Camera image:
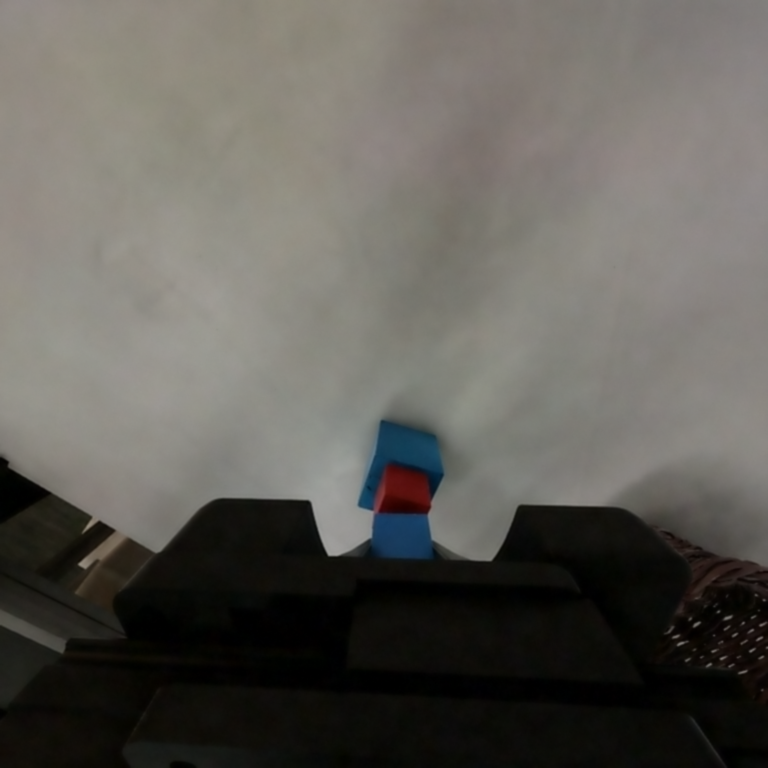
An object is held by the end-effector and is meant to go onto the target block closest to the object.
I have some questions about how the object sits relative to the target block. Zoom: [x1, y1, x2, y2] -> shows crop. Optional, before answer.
[350, 470, 460, 580]
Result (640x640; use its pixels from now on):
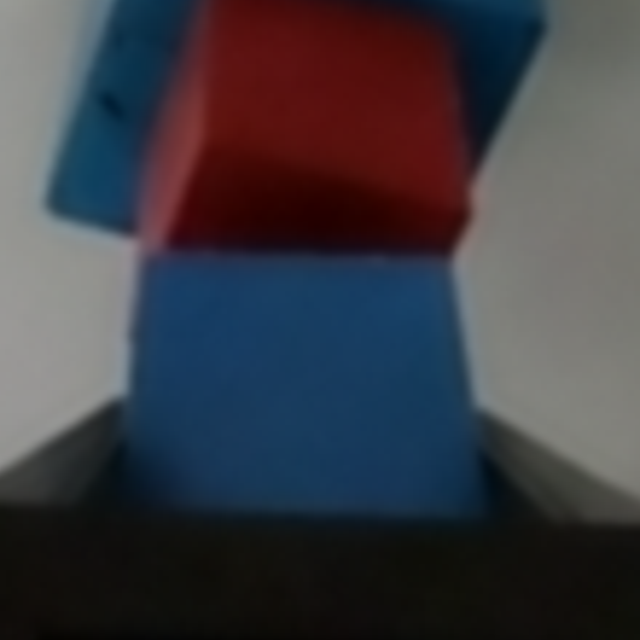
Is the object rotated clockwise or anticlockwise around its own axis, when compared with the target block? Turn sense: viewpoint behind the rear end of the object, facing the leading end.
anticlockwise
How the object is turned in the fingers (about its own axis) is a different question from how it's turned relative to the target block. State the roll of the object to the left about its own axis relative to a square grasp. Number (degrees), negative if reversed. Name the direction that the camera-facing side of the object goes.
+1
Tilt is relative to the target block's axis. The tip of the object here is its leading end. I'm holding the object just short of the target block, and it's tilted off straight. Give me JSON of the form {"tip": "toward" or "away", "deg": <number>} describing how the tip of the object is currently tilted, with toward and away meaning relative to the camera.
{"tip": "away", "deg": 6}
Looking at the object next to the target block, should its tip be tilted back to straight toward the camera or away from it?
Its tip should be tilted back toward the camera.
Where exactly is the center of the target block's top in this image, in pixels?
(295, 283)
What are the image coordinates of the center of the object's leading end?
(295, 378)
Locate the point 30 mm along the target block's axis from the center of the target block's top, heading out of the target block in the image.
(294, 575)
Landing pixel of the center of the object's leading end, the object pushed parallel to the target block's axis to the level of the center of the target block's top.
(295, 285)
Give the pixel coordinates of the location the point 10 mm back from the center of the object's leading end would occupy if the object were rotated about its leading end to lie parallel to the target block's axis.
(294, 475)
